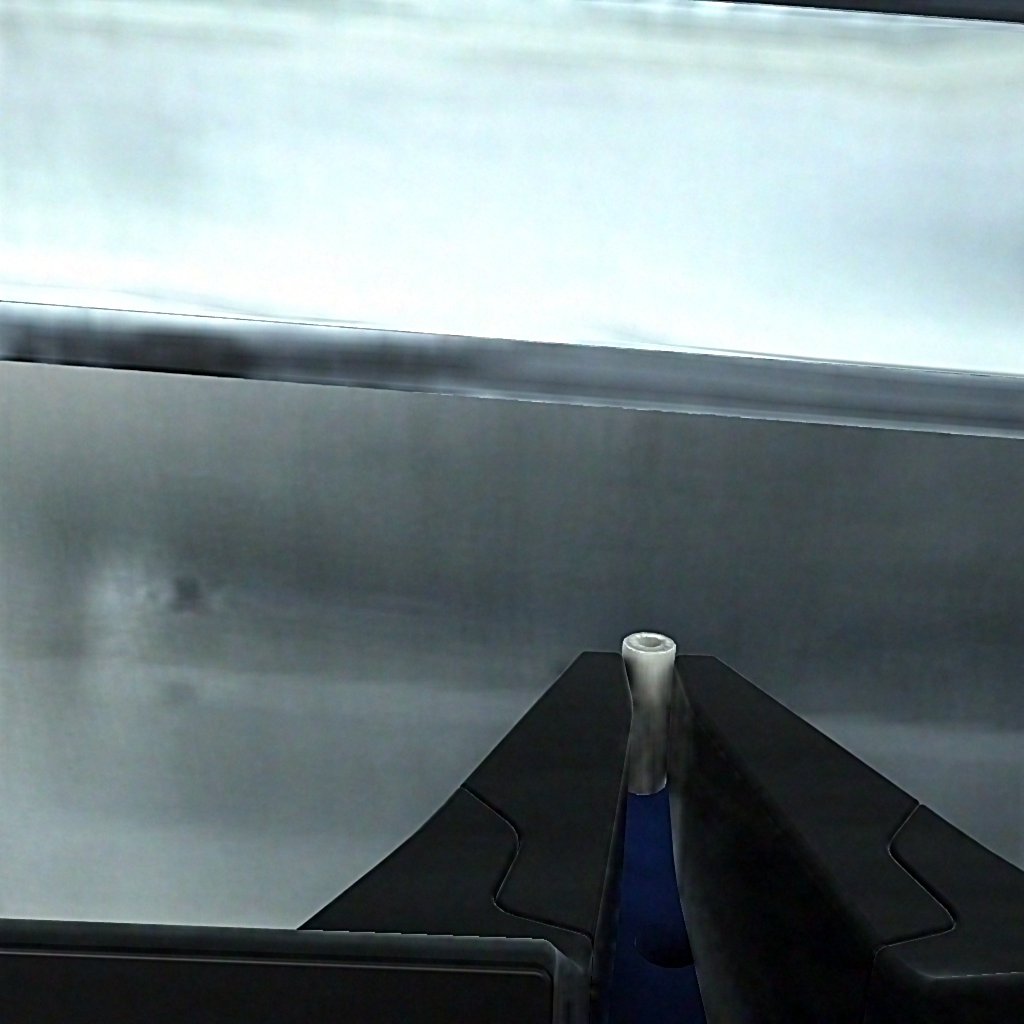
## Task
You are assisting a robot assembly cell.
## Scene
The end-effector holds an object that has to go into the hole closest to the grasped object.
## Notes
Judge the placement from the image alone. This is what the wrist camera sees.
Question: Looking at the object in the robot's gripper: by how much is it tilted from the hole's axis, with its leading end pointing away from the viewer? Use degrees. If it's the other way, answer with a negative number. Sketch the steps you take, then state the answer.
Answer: If it were straight, the object would be seen about 59° from end-on
It's seen about 59° from end-on
Its rear end leans 59 - 59 = 0°
=> 0

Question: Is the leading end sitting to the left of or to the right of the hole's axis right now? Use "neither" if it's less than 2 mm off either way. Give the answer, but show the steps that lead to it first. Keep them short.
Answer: Leading end at [640, 782], hole at [668, 944]
Gap along the axis ≈ 16.6 mm
Pushed straight in, it lands at [632, 924]
Its miss has a component of 37.6 px to the left
Scale that way ≈ 10.0 px/mm
Offset = 37.6 / 10.0 = 3.8 mm
=> left

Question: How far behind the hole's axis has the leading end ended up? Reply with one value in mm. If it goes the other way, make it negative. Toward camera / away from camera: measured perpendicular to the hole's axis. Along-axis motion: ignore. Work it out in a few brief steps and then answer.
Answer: Leading end at [640, 782], hole at [668, 944]
Gap along the axis ≈ 16.6 mm
Pushed straight in, it lands at [632, 924]
Its miss has a component of 15.5 px away from the viewer
Scale that way ≈ 6.41 px/mm
Offset = 15.5 / 6.41 = 2.4 mm
=> +2.4

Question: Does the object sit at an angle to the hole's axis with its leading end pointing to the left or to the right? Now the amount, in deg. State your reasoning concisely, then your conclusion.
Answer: Leading end at [640, 782]
10 mm back along its center line: [646, 690]
If it were straight, that would be at [645, 689]
The difference has a component of 0.5 px to the right
At about 10.57 px/mm, that's 0.5 / 10.57 = 0.0 mm
Its rear end leans asin(0.0 / 10) = 0° that way
=> 0°

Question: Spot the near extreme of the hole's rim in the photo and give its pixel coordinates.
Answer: [667, 967]

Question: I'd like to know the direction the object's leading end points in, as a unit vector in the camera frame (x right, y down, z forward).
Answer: [-0.02, 0.95, 0.31]
